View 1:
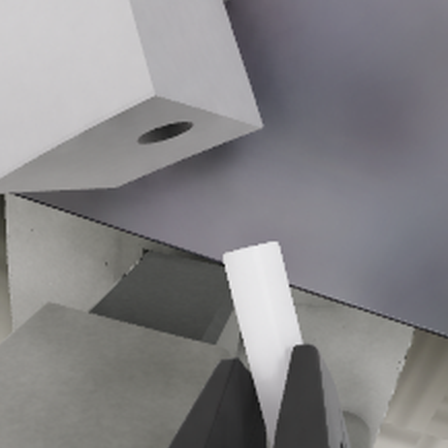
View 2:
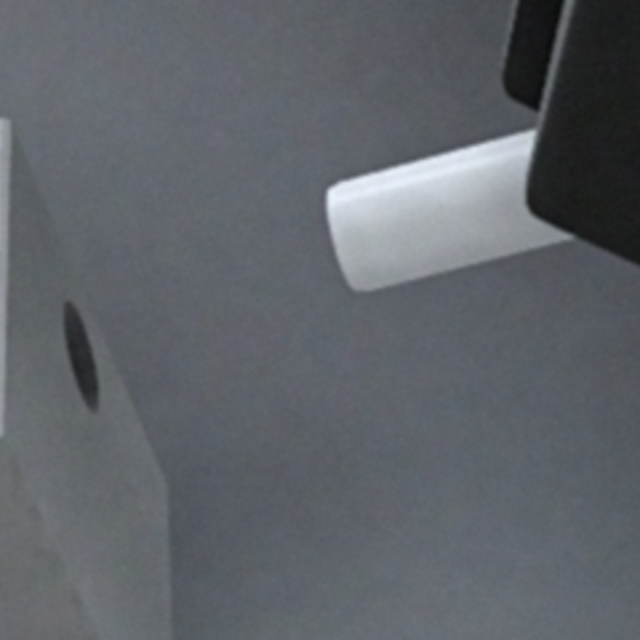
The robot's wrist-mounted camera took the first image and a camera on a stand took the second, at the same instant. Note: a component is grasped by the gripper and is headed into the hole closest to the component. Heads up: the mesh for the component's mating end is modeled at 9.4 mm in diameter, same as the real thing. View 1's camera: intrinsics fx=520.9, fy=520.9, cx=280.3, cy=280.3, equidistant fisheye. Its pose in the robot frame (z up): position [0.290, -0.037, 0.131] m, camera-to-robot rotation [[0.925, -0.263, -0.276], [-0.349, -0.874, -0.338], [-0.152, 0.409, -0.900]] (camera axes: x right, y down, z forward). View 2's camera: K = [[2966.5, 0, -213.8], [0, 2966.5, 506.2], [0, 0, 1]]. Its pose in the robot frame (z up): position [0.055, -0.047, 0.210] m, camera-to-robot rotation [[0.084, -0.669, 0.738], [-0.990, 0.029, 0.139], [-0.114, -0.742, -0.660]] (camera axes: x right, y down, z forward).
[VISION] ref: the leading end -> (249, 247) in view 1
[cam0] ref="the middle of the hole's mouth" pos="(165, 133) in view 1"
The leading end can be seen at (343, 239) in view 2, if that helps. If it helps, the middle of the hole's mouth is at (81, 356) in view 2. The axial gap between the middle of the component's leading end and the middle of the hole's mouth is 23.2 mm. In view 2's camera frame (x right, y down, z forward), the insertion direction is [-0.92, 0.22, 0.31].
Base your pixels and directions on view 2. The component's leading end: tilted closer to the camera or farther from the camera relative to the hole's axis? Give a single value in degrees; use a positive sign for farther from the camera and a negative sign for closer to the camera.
4
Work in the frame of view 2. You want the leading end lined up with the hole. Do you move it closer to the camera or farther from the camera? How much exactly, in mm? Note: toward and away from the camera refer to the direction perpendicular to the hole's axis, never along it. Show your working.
View 2: leading end at (343, 239), hole at (81, 356)
View 1: leading end at (249, 247), hole at (165, 133)
Let g be the gap along the axis, d the offset away from view 2's camera, and s the offset downward in view 2
s ≈ -4.2 mm
In view 2 it looks 24.2 mm out along the axis: 0.98 g + 0.2 d = 24.2
In view 1 it looks 7.9 mm across the axis (right is positive): 0.97 d - 0.24 s = 7.9
Solving: g = 23.2 mm, d = 7.1 mm
Answer: closer, 7.1 mm
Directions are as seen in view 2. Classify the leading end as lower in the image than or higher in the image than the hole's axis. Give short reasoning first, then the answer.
Leading end at (343, 239), hole at (81, 356)
Gap along the axis ≈ 23.2 mm
Pushed straight in, it lands at (85, 305)
Its miss has a component of 48.3 px up in the image
Scale that way ≈ 11.44 px/mm
Offset = 48.3 / 11.44 = 4.2 mm
Answer: higher
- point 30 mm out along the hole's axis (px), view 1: (216, 300)
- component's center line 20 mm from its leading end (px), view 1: (278, 363)
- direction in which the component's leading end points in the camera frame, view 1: [-0.23, -0.97, -0.06]
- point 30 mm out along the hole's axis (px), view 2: (425, 270)
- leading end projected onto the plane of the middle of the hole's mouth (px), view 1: (209, 116)
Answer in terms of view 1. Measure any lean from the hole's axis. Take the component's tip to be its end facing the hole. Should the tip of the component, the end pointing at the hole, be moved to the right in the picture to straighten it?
No
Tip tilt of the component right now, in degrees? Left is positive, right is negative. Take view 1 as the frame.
-4°
